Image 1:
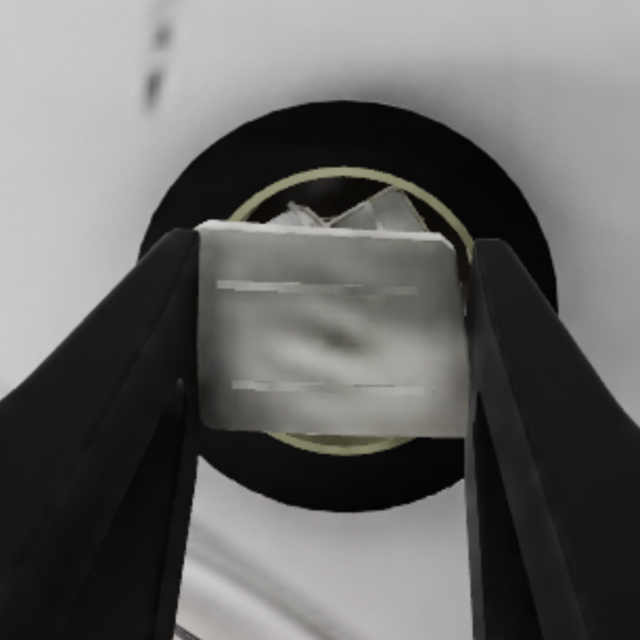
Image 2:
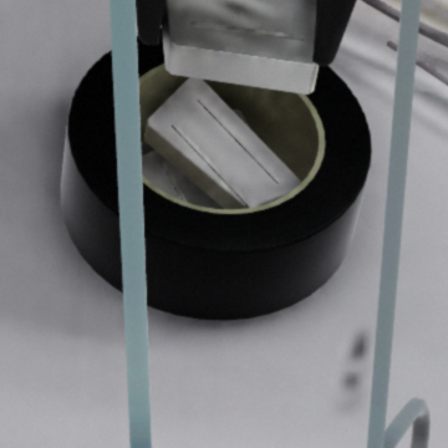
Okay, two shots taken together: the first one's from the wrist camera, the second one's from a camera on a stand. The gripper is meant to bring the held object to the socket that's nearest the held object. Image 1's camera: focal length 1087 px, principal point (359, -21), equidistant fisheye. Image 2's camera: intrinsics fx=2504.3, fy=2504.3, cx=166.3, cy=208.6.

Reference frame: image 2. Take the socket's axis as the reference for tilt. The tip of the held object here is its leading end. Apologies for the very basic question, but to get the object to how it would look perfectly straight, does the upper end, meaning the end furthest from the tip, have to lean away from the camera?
Yes
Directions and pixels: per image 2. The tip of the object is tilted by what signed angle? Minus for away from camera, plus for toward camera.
-2°
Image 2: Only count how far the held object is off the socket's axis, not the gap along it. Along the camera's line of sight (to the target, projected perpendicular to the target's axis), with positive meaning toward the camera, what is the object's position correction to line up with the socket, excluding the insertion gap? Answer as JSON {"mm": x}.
{"mm": -5.2}
